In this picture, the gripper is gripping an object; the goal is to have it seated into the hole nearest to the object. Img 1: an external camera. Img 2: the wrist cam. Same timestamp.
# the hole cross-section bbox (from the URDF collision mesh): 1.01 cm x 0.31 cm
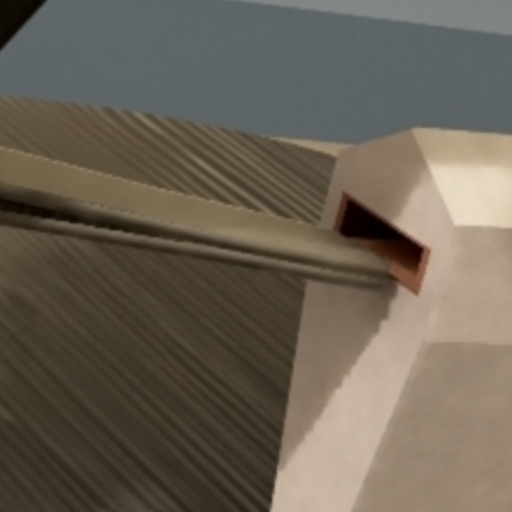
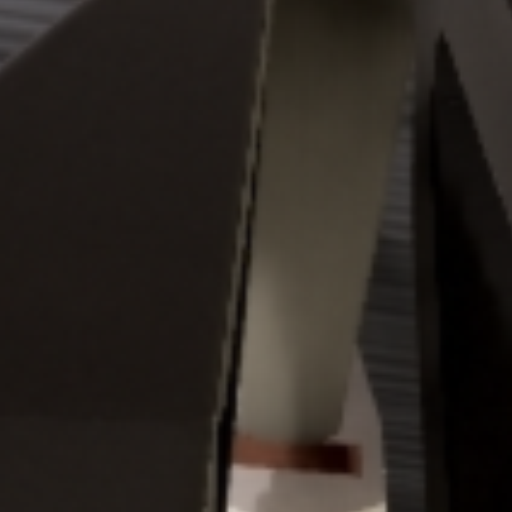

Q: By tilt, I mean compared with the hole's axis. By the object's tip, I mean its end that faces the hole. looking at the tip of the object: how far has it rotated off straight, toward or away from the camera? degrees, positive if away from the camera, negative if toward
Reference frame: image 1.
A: +8°

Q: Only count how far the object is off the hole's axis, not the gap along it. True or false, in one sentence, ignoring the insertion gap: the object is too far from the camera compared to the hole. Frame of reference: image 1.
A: True, it is too far from the camera.

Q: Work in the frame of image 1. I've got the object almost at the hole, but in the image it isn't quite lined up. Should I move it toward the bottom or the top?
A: top

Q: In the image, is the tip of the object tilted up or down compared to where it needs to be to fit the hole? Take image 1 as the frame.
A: down
